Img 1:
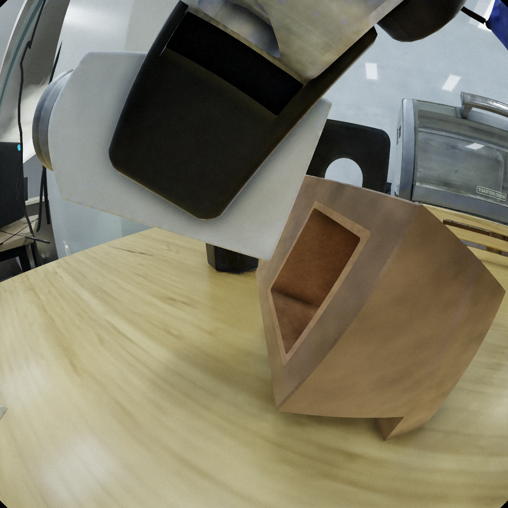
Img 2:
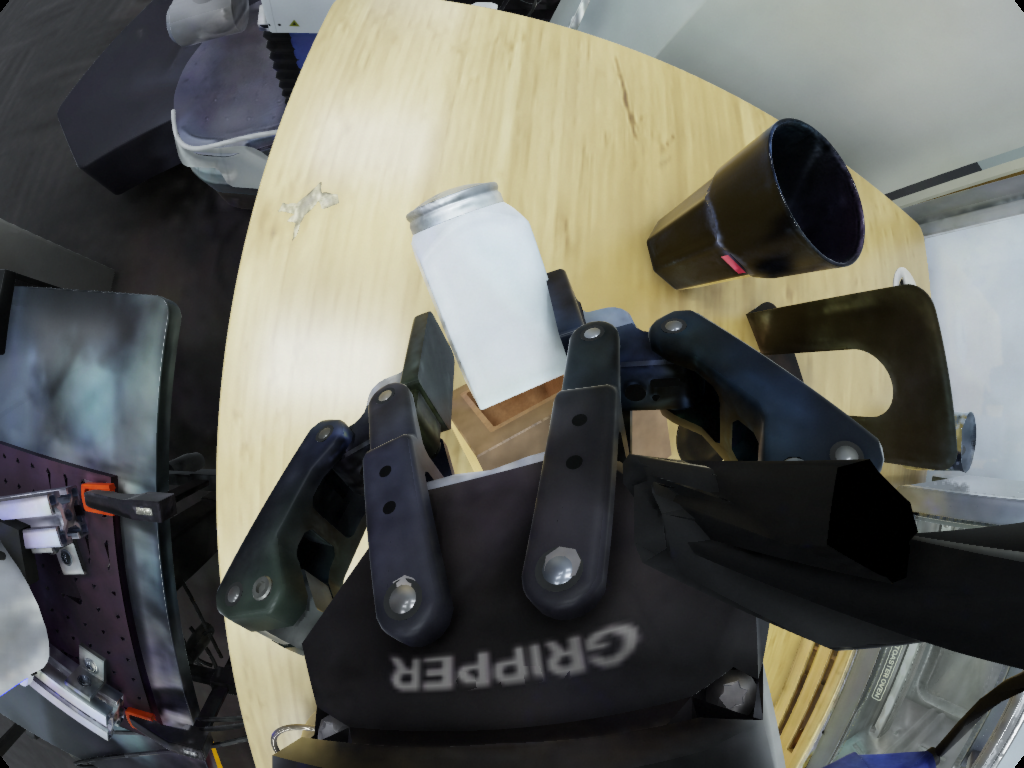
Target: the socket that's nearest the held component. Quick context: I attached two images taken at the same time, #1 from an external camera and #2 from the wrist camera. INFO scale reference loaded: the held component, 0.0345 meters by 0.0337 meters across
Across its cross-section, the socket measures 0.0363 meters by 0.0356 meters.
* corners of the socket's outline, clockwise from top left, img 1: (314, 207), (361, 238), (286, 355), (270, 289)
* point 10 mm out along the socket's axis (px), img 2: (509, 368)
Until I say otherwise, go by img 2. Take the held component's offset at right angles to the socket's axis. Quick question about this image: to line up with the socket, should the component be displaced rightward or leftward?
It should be displaced leftward.
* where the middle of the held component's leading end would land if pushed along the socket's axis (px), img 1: (347, 204)
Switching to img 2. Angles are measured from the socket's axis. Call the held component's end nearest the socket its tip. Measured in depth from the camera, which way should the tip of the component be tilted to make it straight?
Away from the camera
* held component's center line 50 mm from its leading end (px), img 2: (466, 241)
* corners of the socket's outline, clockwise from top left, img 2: (465, 393), (534, 357), (573, 383), (494, 427)
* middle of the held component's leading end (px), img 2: (516, 375)
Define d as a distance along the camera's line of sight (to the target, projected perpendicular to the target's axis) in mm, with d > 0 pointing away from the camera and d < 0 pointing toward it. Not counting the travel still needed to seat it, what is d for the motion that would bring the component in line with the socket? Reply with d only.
23.8
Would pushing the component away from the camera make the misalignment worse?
No
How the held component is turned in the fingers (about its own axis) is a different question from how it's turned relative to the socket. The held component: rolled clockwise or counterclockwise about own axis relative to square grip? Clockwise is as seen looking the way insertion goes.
counterclockwise
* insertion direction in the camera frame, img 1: [0.90, 0.37, 0.20]
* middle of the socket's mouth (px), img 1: (303, 271)
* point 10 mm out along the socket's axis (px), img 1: (274, 259)
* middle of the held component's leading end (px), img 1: (289, 172)
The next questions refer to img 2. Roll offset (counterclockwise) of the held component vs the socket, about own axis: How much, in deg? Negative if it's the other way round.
-7
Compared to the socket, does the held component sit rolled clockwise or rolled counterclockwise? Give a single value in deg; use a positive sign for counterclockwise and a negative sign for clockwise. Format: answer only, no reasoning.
-7
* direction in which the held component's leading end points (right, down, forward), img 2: [0.33, 0.87, 0.36]
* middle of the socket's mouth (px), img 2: (516, 388)
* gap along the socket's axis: 18.1 mm
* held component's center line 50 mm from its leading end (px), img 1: (109, 125)
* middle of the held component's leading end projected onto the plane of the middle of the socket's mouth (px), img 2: (531, 415)
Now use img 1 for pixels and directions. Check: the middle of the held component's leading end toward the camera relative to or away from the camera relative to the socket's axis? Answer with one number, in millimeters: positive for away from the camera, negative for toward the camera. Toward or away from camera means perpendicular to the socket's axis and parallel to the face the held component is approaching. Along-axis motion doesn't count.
-7.4
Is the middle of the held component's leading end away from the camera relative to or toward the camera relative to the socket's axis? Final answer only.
toward
